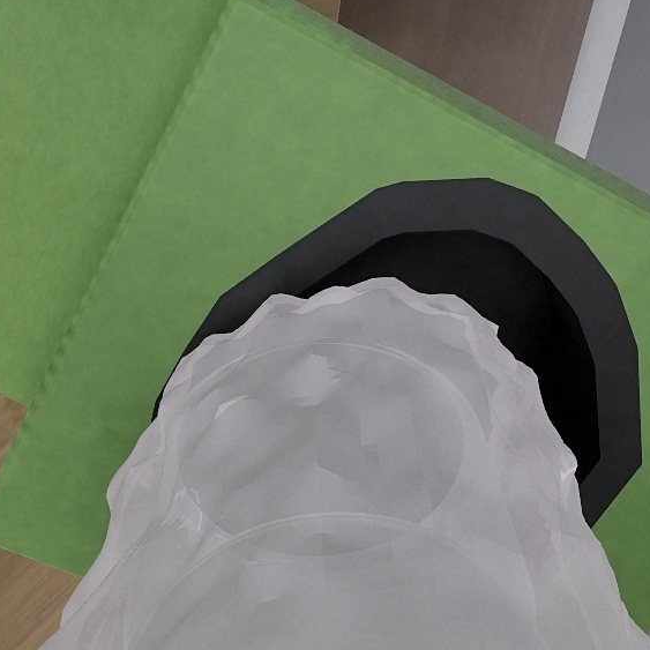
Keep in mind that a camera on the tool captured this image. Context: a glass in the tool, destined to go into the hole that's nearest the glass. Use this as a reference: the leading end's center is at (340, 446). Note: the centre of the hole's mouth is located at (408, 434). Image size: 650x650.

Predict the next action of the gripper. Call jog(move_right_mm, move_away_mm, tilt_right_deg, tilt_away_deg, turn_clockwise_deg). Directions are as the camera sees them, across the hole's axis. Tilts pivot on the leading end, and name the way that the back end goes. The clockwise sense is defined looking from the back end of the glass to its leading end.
jog(9.4, 3.4, 1, -7, 0)
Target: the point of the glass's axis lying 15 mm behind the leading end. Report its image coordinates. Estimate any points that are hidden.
(348, 538)
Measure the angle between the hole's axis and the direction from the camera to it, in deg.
36
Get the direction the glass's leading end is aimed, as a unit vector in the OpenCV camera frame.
[-0.04, -0.44, 0.90]
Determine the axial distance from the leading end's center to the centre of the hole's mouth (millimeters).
5
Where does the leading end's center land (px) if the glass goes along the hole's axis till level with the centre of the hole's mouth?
(338, 426)
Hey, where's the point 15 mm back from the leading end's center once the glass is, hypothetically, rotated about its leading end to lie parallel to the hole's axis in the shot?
(348, 526)
